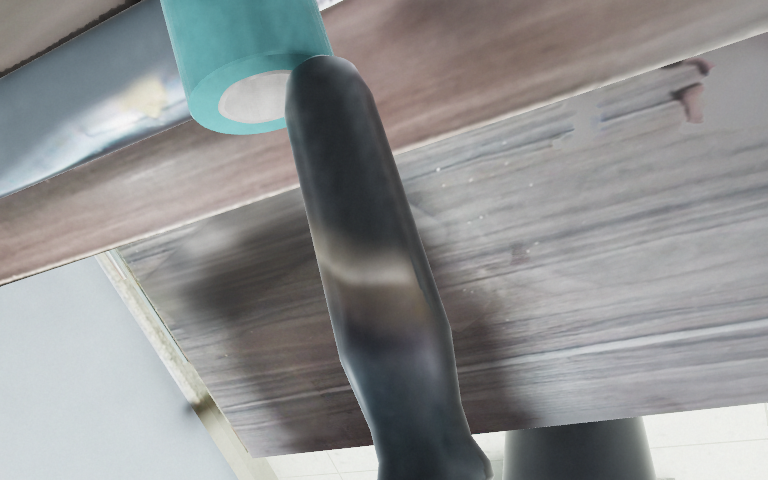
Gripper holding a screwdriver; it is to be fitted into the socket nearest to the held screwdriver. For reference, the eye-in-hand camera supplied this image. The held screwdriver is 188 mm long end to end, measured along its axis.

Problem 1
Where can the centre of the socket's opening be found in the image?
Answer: [268, 98]
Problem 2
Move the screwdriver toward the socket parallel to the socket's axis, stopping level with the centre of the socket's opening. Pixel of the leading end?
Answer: [314, 58]
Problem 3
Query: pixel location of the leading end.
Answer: [318, 68]
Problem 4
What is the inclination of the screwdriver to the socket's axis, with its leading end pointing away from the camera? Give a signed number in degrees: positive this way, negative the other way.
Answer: 15
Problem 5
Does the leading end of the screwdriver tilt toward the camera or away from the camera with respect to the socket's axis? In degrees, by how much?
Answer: 15 deg away
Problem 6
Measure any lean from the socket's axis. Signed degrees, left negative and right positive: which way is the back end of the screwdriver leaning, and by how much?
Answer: -2°
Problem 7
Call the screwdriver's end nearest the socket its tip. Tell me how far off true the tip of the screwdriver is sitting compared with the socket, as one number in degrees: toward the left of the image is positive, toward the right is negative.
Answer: -2°
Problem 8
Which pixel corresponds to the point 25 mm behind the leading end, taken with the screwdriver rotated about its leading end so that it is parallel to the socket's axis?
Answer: [351, 172]
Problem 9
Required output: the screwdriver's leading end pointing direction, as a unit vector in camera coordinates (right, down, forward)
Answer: [-0.26, -0.86, 0.44]
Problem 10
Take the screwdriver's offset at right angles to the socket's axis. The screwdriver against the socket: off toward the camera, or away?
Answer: toward the camera
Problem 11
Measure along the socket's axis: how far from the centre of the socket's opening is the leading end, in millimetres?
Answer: 2.6 mm
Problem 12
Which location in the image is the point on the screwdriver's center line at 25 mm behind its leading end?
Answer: [343, 159]
